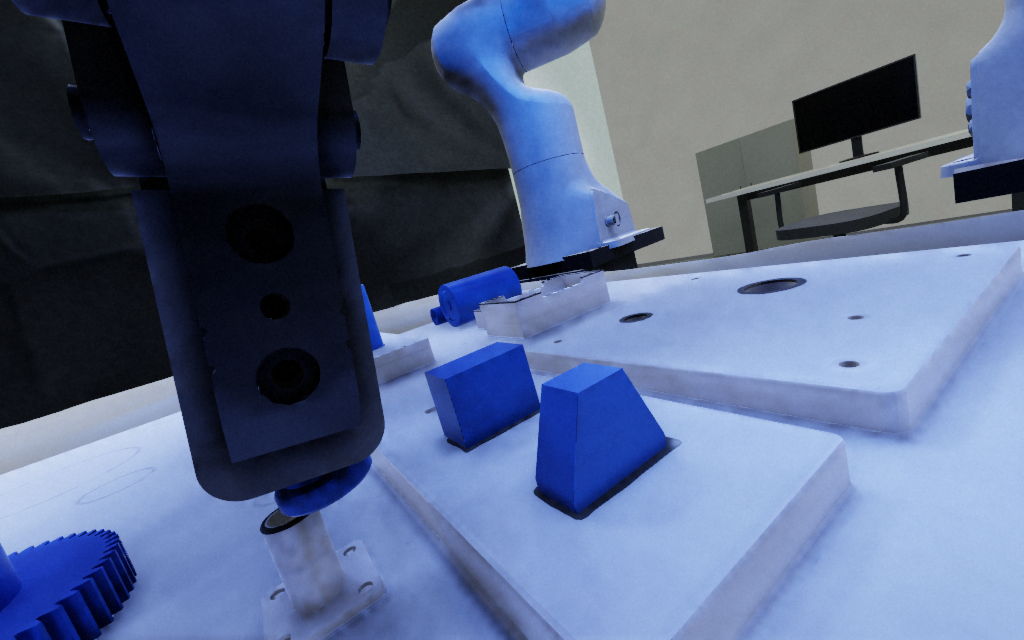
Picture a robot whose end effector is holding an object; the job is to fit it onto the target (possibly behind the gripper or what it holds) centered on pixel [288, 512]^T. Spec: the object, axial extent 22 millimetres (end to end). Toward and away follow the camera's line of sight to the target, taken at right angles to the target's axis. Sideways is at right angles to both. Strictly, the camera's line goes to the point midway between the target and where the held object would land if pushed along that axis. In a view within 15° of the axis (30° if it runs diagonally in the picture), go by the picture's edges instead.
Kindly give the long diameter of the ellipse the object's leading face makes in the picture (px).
105 px
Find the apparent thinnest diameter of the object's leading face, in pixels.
35 px
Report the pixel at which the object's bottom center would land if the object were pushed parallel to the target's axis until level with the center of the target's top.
[333, 496]
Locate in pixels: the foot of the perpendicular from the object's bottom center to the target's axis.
[283, 501]
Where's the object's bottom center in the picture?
[329, 485]
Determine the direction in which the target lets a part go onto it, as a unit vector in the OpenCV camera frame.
[0.26, 0.95, 0.17]
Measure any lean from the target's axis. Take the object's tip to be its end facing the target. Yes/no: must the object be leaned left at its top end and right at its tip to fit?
no
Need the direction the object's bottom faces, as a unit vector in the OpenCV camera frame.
[0.32, 0.92, 0.21]
